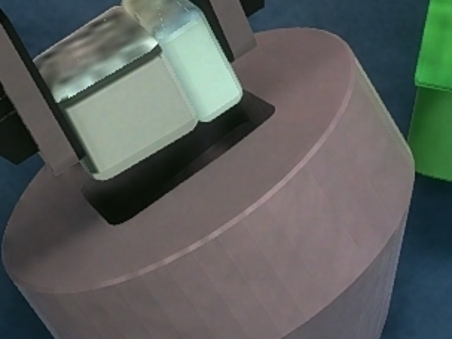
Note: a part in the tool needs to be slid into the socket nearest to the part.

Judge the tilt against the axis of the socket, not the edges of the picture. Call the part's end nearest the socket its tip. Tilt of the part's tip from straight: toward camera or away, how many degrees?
Away, 5°

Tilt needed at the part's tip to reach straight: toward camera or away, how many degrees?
Toward, 5°

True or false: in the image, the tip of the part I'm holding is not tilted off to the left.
False

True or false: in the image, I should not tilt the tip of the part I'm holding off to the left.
True

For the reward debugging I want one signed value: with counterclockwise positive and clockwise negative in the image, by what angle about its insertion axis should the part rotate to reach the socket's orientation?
4°
